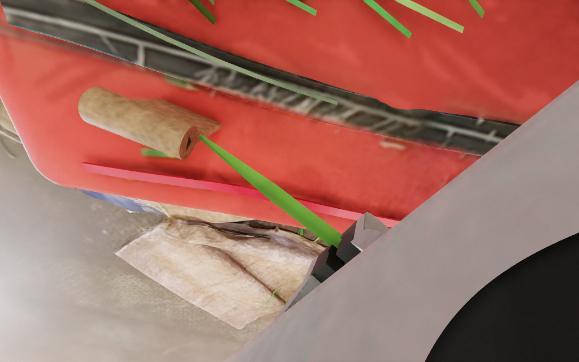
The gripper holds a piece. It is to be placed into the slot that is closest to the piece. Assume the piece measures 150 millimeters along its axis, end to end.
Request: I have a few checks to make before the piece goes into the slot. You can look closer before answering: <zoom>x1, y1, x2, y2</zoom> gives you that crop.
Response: <zoom>180, 90, 280, 190</zoom>
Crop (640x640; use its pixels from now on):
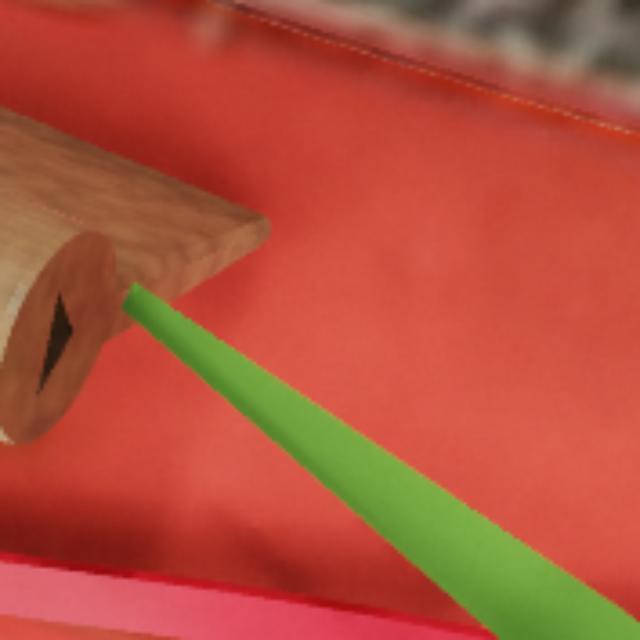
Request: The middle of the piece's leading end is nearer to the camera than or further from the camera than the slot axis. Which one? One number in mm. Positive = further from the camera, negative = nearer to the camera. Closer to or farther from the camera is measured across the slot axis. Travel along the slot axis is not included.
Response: -1.5
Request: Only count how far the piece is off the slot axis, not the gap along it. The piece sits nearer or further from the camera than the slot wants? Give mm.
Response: Nearer, 1.5 mm.
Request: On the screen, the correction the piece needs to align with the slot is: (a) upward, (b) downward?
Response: (b) downward
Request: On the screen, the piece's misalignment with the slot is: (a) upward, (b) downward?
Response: (a) upward
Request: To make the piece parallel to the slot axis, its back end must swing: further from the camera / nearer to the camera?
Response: Further
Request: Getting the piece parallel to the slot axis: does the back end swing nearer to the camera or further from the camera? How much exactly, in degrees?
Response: 7.3° further
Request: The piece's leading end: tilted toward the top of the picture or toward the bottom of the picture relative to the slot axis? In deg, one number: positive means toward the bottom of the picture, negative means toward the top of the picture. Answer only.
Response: -15.3
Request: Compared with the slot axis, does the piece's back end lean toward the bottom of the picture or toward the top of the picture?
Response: Down
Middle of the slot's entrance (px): (60, 338)
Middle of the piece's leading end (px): (129, 294)
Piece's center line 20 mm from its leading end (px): (375, 481)
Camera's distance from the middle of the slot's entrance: 9.5 cm
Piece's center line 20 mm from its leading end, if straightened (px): (422, 413)
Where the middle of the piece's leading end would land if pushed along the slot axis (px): (76, 273)
